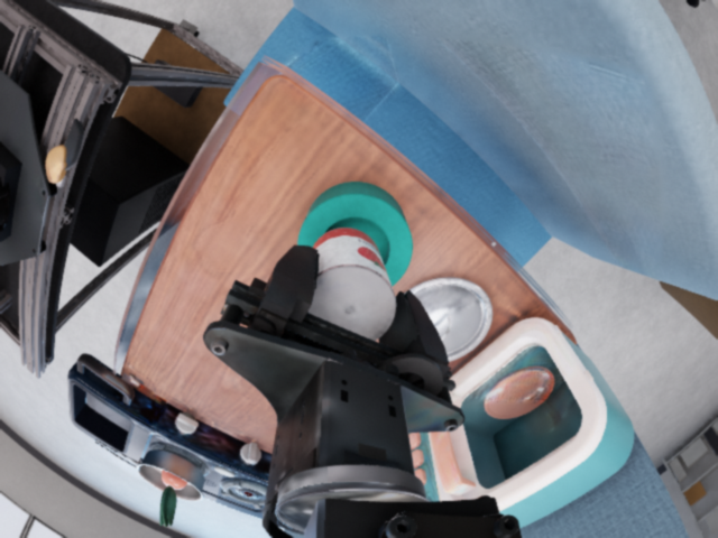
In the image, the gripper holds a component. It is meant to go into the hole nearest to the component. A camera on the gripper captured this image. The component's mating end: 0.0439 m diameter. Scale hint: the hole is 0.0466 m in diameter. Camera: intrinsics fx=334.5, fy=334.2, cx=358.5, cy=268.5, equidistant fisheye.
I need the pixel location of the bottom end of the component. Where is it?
[344, 260]
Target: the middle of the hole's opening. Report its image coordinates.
[355, 250]
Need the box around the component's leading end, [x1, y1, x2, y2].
[309, 227, 379, 291]
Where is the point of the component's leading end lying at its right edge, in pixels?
[379, 261]
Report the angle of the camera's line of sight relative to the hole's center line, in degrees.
25
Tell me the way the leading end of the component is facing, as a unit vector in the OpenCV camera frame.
[-0.07, -0.40, 0.91]
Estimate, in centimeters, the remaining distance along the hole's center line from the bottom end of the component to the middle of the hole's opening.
1.68 cm
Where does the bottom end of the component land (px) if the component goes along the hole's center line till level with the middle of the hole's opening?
[345, 249]
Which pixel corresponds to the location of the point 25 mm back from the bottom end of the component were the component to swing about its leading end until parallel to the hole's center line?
[343, 280]
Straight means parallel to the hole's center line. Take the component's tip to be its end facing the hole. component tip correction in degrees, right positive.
4
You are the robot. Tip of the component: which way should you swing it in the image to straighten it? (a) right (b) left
a
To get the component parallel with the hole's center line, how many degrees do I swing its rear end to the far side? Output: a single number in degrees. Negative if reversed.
4
